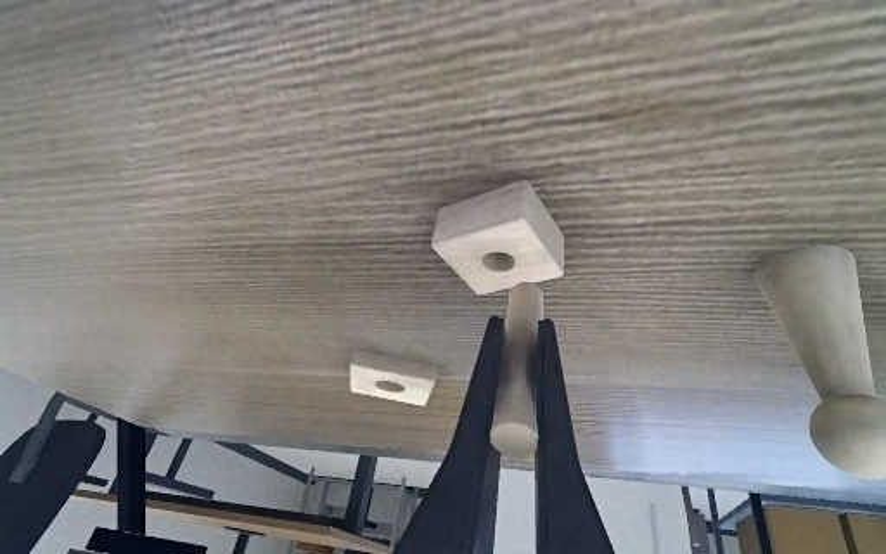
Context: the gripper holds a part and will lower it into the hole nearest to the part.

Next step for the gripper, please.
Tilt the part's tail end 24.5 degrees to the far side, pivoting on its leading end. Move the part 8.5 mm left and 5.2 mm to the far side. Then push it straight in.
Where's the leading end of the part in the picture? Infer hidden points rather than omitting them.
[526, 294]
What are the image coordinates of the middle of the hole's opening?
[498, 263]
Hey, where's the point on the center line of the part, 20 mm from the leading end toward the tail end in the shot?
[523, 341]
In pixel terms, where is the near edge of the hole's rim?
[498, 252]
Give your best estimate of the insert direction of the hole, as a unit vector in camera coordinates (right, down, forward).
[0.15, -0.82, 0.55]
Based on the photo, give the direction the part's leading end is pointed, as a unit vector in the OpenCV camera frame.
[0.19, -0.51, 0.84]
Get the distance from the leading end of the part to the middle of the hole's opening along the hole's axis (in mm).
13.7
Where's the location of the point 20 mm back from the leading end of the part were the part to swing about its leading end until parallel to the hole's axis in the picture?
[522, 363]
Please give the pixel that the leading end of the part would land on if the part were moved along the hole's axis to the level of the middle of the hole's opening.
[528, 254]
